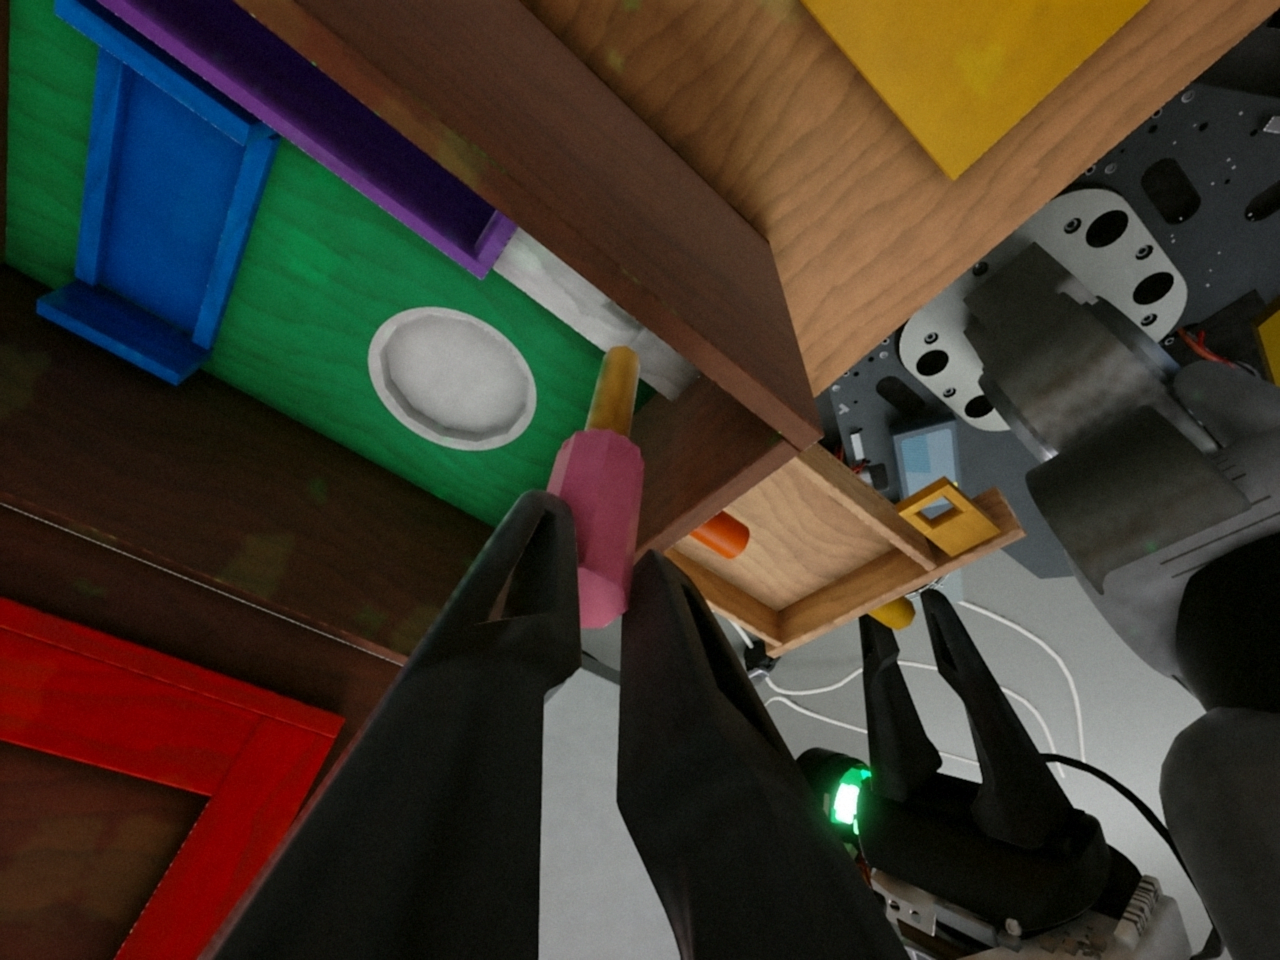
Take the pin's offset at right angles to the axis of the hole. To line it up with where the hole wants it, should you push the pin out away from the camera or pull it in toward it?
Pull in
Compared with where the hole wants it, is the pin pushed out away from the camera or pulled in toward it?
Pushed out
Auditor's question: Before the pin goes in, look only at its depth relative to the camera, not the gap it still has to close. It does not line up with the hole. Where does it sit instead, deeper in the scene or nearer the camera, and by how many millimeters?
Deeper in the scene, 3 mm
